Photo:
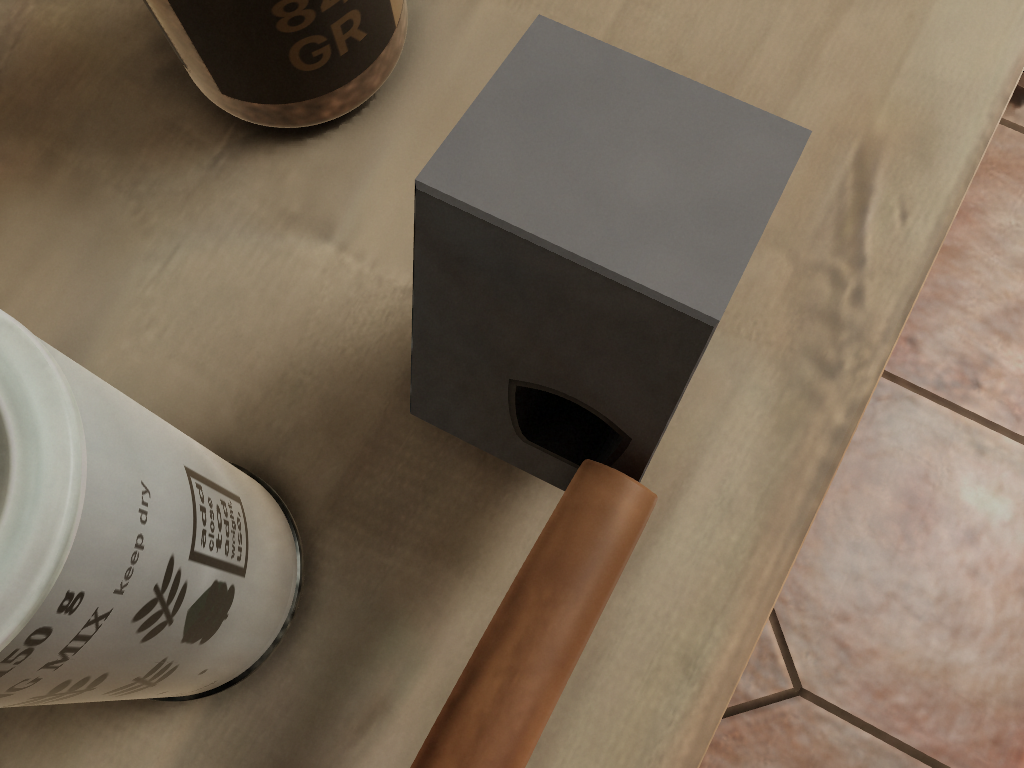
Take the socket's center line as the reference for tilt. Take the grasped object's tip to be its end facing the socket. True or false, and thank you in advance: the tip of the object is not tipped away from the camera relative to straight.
True
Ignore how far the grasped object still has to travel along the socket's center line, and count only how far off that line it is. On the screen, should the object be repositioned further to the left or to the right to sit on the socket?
It should be repositioned further to the left.
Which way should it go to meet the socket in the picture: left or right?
Left
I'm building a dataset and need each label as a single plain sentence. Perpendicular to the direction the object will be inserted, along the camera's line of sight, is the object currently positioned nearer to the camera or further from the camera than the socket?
It is positioned further from the camera.
